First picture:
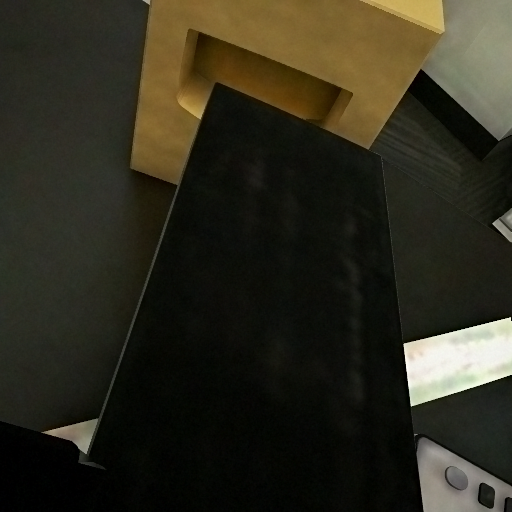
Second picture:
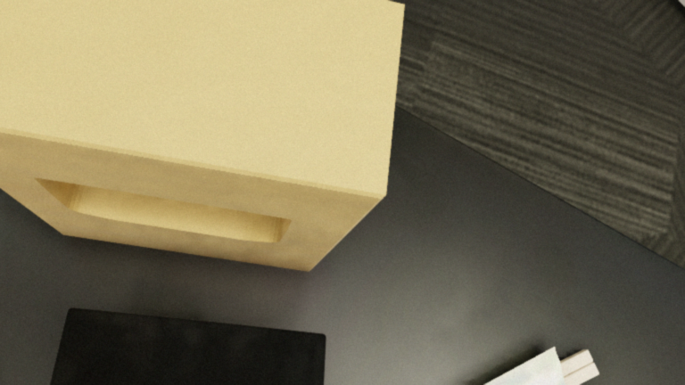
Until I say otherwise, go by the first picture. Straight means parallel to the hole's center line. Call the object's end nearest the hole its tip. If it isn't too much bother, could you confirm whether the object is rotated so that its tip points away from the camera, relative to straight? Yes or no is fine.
Yes
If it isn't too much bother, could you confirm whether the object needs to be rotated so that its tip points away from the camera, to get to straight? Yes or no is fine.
No
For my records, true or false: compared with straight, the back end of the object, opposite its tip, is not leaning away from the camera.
True
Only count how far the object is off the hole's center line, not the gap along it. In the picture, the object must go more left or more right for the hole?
More left
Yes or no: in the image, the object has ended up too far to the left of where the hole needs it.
No
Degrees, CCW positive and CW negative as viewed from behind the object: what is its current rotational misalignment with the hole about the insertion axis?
-5°
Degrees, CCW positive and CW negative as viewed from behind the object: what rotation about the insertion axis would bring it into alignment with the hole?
5°
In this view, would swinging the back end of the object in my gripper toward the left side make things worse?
No
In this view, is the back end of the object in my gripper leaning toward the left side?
No
